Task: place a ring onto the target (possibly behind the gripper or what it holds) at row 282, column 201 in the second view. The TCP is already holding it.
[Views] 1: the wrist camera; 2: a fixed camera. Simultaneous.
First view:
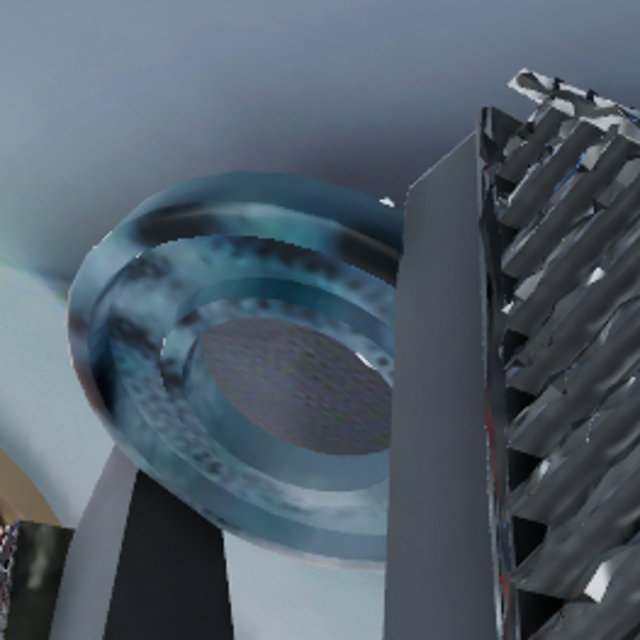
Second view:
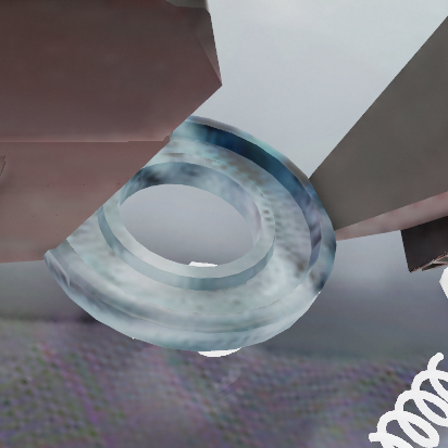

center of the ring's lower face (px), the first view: x=310, y=375
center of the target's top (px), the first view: x=386, y=351
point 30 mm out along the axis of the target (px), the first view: x=239, y=597
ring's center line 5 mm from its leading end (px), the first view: x=292, y=410
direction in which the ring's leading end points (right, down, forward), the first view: [0.34, -0.66, 0.67]
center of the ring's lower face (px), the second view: x=185, y=233
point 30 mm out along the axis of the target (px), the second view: x=204, y=141
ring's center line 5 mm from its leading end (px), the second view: x=191, y=211
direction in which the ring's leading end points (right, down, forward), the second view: [-0.23, 0.61, 0.76]
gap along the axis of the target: 7.2 mm
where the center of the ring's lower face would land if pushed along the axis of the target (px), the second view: x=185, y=262
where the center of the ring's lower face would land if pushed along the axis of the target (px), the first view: x=342, y=324

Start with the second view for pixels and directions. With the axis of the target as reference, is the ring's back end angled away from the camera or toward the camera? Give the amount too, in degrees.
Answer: away, 1 degree

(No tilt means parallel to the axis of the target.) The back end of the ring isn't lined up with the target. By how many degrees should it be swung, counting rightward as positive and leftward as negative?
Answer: -11°

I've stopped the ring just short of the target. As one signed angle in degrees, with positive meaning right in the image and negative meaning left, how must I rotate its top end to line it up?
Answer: -11°

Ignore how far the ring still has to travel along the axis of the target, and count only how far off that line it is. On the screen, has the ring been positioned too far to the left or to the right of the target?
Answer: It has been positioned too far to the left.

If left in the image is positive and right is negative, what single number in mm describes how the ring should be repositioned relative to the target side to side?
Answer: -2.8 mm

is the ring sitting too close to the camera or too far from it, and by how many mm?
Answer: too far from the camera, 4.4 mm

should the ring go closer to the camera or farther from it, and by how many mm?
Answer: closer to the camera, 4.4 mm

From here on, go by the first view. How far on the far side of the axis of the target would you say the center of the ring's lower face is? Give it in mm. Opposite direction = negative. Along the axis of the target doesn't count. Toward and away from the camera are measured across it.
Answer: -0.1

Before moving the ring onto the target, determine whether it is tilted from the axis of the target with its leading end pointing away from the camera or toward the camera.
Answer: away

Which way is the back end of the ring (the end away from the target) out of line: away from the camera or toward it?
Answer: Toward it
